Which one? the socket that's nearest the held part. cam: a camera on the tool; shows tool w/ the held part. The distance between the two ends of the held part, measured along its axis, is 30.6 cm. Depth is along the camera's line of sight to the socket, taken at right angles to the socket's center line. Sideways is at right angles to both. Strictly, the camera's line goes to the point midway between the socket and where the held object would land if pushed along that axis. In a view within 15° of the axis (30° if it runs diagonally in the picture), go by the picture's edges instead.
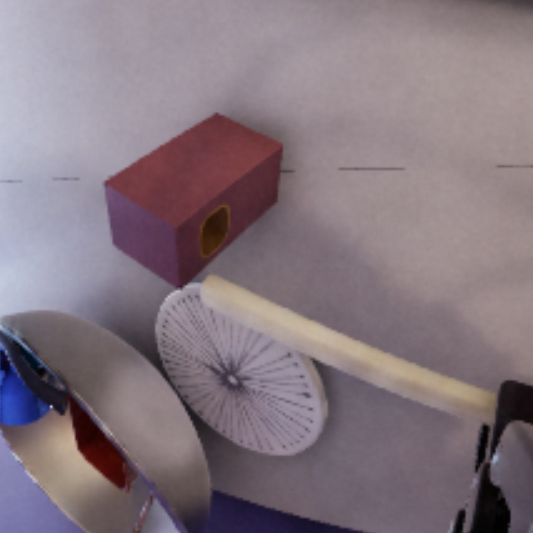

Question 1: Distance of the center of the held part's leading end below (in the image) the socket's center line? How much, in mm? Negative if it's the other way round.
+18
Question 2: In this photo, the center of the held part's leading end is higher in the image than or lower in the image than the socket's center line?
Lower
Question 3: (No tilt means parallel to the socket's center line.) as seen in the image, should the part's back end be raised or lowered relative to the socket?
it should be lowered.
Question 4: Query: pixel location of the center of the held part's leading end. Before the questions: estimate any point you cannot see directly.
(206, 288)
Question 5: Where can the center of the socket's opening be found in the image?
(214, 231)
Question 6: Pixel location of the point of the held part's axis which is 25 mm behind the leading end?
(269, 317)
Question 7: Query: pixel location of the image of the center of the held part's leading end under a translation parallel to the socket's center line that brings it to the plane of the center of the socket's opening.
(191, 279)
